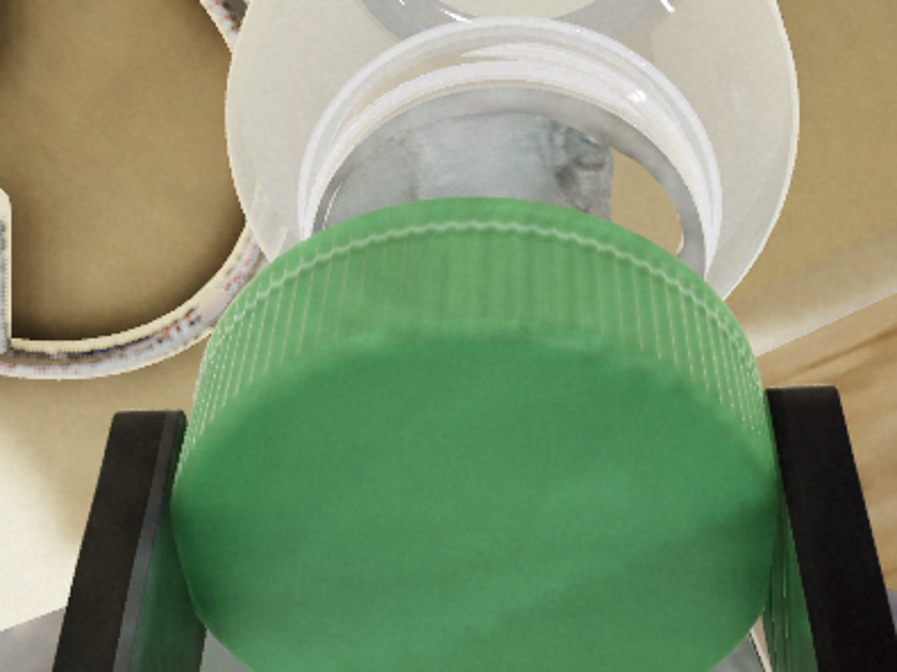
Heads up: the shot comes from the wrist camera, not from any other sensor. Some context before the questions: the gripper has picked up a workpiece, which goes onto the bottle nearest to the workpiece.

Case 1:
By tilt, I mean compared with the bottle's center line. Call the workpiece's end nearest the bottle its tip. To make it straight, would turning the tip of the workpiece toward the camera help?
No
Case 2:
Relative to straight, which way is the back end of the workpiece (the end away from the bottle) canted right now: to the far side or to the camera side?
Far side
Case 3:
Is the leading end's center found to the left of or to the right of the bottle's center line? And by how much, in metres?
0.0024 m left
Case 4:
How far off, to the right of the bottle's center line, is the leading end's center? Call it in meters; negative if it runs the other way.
-0.0024
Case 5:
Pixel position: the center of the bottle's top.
[506, 271]
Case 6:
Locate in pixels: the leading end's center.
[478, 432]
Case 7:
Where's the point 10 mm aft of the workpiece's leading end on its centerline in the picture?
[477, 500]
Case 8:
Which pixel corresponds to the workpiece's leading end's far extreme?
[472, 615]
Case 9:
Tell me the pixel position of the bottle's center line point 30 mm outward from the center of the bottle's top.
[502, 421]
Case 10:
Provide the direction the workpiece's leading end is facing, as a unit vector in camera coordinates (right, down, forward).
[0.02, -0.69, 0.72]
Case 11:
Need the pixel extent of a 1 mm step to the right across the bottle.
8.2
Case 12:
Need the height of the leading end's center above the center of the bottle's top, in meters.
0.0329
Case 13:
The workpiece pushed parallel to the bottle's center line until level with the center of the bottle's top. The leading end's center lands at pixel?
[487, 266]
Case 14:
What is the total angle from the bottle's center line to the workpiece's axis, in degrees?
5
